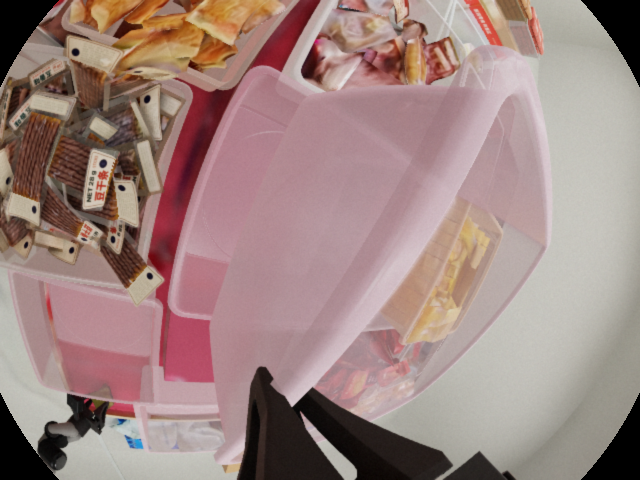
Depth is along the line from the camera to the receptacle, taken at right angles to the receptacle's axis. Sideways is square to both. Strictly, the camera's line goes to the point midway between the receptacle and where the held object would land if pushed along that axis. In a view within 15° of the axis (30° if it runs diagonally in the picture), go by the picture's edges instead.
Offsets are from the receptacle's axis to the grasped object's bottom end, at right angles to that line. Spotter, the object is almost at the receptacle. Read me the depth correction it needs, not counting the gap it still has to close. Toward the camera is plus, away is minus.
+20.4 mm
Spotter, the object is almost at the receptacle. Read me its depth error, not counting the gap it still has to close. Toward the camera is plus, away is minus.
-20.4 mm
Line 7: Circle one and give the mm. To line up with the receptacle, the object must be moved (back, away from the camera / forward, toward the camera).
Forward, toward the camera, 20.4 mm
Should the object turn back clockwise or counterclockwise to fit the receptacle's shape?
clockwise
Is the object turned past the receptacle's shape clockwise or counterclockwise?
counterclockwise
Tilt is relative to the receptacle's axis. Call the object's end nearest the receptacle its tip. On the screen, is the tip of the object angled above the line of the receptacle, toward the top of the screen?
Yes
